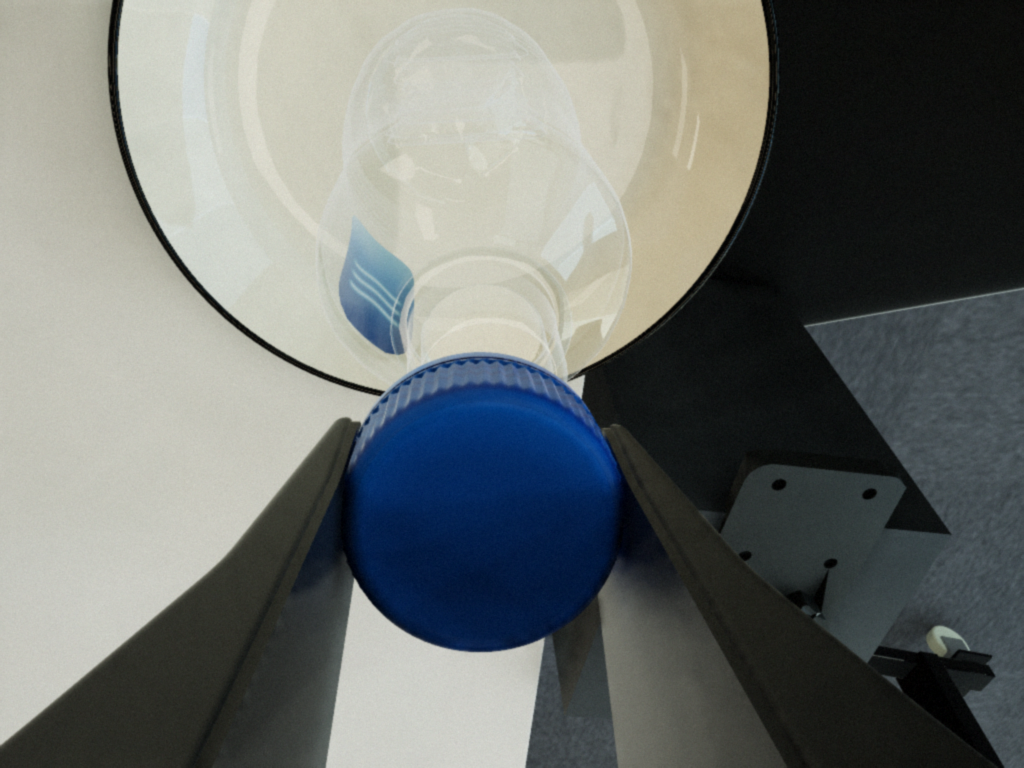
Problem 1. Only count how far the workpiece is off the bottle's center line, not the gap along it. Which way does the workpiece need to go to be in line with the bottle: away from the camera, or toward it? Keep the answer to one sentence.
It needs to go away from the camera.
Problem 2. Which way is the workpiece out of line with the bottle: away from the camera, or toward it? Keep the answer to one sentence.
It is out of line toward the camera.
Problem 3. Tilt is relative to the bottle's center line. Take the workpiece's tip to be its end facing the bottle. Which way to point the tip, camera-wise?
Toward the camera.
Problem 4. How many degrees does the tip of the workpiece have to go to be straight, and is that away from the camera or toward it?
21°, toward the camera
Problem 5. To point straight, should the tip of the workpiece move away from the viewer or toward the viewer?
toward
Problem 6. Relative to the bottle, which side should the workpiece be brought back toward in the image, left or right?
Right
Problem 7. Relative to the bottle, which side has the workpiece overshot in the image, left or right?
Left
